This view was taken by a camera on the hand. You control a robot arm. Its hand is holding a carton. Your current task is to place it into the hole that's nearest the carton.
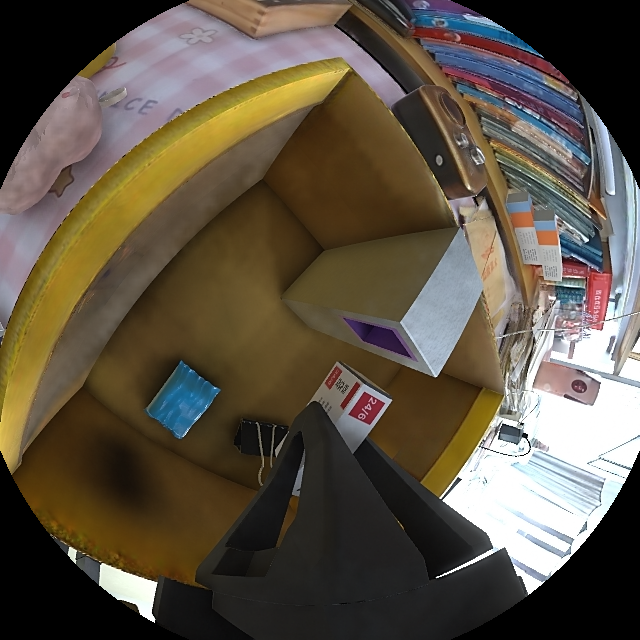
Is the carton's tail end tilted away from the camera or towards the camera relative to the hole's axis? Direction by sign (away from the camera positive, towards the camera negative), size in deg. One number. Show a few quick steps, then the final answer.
If it were straight, the carton would be seen about 82° from end-on
It's seen about 93° from end-on
Its tail end leans 93 - 82 = 11° away from the camera, so its leading end points towards the camera
Answer: 11
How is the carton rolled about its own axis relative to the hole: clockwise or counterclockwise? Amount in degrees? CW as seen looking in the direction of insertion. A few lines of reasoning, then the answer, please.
Across its leading end, its midline runs from (349, 368) to (376, 384)
Matched to the hole, that would run from (351, 369) to (374, 383)
So it's rolled about 12° counterclockwise
Answer: counterclockwise, 12°
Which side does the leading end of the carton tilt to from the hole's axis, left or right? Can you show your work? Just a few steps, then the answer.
Leading end at (363, 377)
30 mm back along its center line: (322, 436)
If it were straight, that would be at (315, 435)
The difference has a component of 5.7 px right
At about 2.46 px/mm, that's 5.7 / 2.46 = 2.3 mm
Its tail end leans asin(2.3 / 30) = 4° that way, so its leading end points left
Answer: left
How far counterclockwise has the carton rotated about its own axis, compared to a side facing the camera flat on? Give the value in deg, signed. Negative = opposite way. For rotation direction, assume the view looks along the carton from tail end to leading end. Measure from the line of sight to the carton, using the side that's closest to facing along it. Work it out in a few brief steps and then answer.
Across its leading end, its midline runs from (349, 368) to (376, 384)
Square to the camera, that would run from (348, 367) to (378, 386)
So it's rolled about 31° clockwise
Answer: -31
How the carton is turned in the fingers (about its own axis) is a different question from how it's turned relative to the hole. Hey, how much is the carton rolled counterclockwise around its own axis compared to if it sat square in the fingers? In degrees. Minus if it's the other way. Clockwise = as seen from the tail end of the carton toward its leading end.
1
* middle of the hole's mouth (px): (375, 336)
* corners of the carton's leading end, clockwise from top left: (338, 359), (362, 374), (394, 397), (365, 380)
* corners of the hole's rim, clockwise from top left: (342, 317), (392, 330), (412, 358), (363, 341)
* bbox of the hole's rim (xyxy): [342, 317, 412, 358]
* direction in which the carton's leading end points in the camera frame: [0.55, -0.83, 0.05]
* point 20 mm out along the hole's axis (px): (344, 376)
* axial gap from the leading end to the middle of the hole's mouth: 15.3 mm
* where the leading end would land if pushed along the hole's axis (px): (385, 347)
